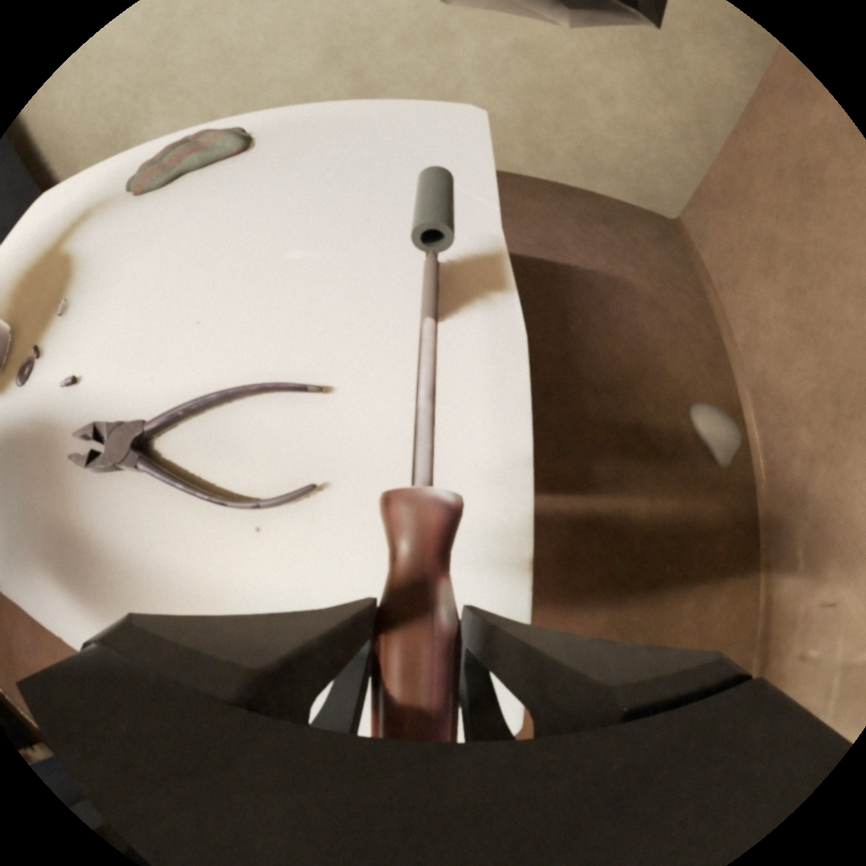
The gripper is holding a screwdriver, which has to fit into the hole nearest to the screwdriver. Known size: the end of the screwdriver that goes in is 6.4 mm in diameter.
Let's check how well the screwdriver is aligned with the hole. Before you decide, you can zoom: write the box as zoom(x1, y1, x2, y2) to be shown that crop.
zoom(380, 220, 490, 330)
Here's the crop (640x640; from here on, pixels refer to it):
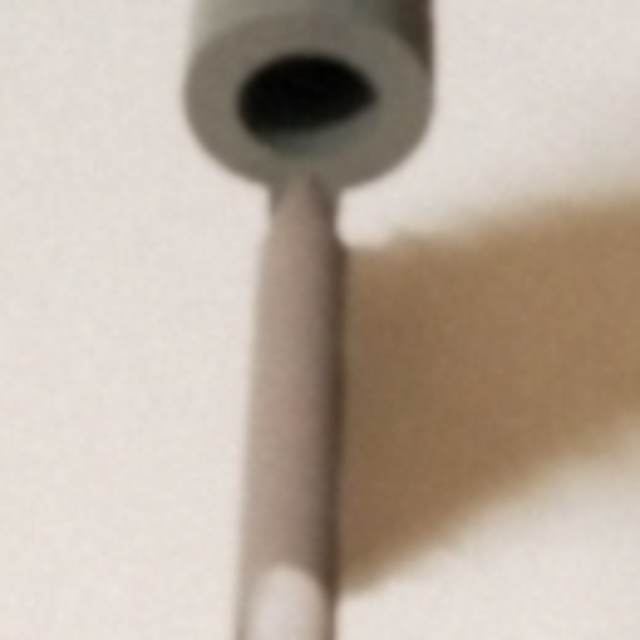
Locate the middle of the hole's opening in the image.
(308, 106)
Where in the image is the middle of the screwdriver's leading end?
(305, 182)
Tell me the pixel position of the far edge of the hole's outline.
(305, 159)
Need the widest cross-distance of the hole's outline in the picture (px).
145 px
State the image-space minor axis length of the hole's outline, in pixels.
106 px
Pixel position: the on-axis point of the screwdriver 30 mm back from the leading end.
(291, 487)
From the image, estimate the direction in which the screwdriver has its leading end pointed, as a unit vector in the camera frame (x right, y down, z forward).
[0.03, -0.93, 0.36]
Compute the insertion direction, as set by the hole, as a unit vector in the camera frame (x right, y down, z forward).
[0.03, -0.94, 0.34]
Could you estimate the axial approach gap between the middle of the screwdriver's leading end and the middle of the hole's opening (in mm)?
4.1 mm
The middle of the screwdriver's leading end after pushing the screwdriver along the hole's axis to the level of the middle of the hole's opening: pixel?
(307, 145)
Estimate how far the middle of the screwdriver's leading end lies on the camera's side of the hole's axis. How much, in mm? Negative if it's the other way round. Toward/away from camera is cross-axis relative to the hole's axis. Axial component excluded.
-3.7
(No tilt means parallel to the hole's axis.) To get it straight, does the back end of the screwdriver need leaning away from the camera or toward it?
Away from the camera
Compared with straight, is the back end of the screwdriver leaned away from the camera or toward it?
Toward the camera
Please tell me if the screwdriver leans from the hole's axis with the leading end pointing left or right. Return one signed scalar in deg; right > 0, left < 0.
0
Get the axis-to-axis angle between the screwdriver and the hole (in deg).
2 deg
